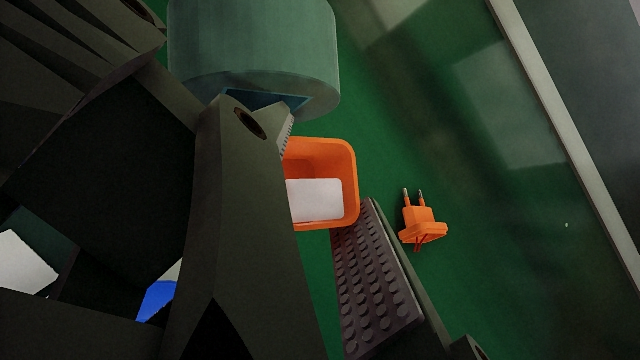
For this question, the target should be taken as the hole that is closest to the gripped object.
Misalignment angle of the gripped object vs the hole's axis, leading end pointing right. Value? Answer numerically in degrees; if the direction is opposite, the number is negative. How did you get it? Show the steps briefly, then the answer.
Leading end at x=297, y=147
30 mm back along its center line: x=303, y=221
If it were straight, that would be at x=301, y=221
The difference has a component of 1.3 px right
At about 2.52 px/mm, that's 1.3 / 2.52 = 0.5 mm
Its rear end leans asin(0.5 / 30) = 1° that way, so its leading end points left
Answer: -1
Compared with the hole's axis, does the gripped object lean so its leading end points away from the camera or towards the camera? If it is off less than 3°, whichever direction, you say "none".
none
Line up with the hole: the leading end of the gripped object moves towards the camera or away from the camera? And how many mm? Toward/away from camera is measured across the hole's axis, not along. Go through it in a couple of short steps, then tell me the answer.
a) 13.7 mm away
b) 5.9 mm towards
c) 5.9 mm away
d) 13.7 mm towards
Leading end at x=297, y=147, hole at x=259, y=106
Gap along the axis ≈ 21.9 mm
Pushed straight in, it lands at x=294, y=94
Its miss has a component of 10.7 px towards the camera
Scale that way ≈ 0.78 px/mm
Offset = 10.7 / 0.78 = 13.7 mm
Answer: a
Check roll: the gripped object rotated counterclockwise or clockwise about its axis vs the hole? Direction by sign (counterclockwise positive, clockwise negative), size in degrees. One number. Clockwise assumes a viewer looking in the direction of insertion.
-3
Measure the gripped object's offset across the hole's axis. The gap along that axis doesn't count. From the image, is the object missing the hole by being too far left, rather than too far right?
No
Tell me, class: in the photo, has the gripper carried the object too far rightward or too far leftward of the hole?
It has carried it too far rightward.
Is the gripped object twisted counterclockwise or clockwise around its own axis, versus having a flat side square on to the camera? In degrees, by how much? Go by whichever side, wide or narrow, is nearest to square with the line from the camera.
27° clockwise
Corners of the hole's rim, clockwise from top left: x=227, y=88, x=308, y=97, x=281, y=118, x=213, y=113
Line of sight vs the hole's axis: 72°
